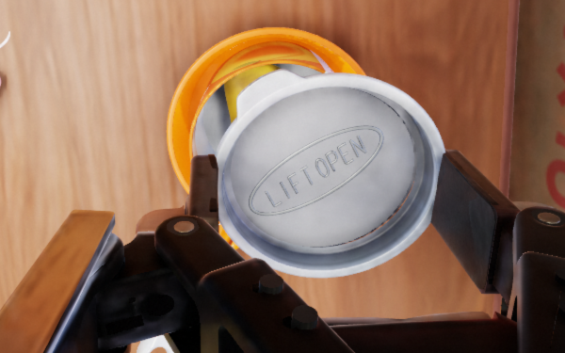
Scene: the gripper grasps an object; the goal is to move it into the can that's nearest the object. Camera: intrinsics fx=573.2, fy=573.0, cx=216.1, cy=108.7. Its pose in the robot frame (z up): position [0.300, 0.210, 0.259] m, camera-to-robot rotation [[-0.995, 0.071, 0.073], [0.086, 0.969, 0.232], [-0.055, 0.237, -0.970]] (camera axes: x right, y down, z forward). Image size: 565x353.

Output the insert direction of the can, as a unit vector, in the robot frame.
[0.00, 0.00, -1.00]
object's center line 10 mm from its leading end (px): [328, 187]
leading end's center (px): [322, 169]
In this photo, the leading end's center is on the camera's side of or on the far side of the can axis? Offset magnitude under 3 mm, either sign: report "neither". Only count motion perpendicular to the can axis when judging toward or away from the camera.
neither
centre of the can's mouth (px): [278, 147]
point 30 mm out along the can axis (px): [283, 177]
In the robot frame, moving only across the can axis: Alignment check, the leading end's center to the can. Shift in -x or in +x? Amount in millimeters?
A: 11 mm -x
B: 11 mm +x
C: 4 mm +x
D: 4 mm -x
B
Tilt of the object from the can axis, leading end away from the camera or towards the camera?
towards
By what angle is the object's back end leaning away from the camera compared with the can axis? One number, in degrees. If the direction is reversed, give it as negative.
+11
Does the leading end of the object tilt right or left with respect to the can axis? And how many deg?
1 deg left
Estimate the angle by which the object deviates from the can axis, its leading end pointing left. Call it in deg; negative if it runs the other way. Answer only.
+1
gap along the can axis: 35 mm
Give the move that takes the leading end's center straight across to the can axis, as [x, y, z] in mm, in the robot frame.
[11.5, 3.5, 0.0]
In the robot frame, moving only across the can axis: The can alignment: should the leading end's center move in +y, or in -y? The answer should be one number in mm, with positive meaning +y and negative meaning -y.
+4
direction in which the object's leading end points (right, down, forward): [-0.01, -0.40, 0.92]
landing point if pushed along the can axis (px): [310, 136]
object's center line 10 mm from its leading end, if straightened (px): [326, 181]
